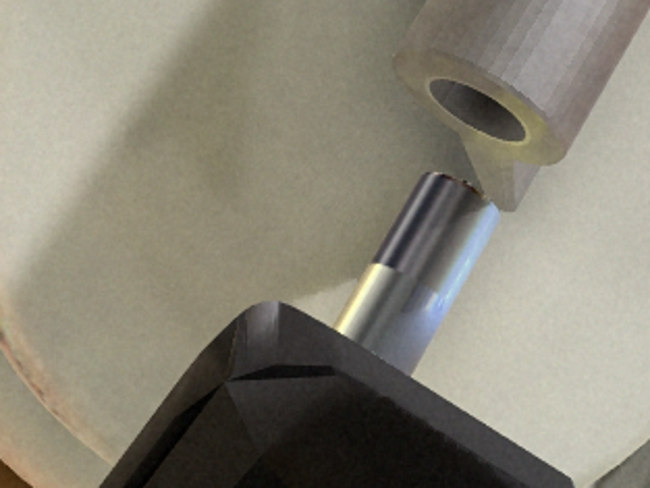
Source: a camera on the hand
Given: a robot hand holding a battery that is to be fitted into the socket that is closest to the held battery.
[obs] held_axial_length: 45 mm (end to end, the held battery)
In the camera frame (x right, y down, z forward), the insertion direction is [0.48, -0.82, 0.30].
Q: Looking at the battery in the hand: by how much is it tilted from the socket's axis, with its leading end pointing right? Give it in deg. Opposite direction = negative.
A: -1

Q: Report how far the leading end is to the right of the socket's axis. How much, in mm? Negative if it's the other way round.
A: 3.2

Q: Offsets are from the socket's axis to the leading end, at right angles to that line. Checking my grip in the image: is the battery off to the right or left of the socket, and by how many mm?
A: Right, 3.2 mm

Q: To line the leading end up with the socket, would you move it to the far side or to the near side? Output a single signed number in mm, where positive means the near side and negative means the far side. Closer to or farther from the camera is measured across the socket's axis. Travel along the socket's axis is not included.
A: 8.2

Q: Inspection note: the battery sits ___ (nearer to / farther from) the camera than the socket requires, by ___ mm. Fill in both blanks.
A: Farther from, 8.2 mm
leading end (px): (466, 185)
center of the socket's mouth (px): (476, 110)
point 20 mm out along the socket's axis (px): (378, 272)
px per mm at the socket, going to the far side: 3.0
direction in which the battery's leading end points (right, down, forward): [0.47, -0.83, 0.31]
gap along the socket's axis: 5.4 mm
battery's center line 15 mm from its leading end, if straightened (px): (396, 302)
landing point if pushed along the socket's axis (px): (490, 145)
